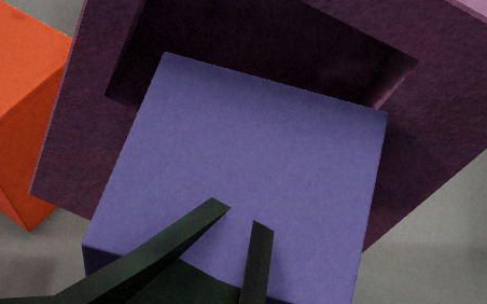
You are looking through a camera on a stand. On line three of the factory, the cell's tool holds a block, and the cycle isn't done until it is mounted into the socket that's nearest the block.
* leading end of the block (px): (261, 150)
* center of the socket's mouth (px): (248, 80)
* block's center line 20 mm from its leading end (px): (243, 206)
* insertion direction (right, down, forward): [0.22, -0.80, 0.55]
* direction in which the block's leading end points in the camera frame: [0.22, -0.80, 0.56]
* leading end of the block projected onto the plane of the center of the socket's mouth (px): (262, 147)
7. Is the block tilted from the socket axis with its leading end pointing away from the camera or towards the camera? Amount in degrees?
0.4° away
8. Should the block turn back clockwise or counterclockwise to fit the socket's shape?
clockwise
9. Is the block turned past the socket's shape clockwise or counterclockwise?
counterclockwise
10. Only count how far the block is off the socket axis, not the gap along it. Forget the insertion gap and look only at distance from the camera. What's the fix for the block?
Move it toward the camera.
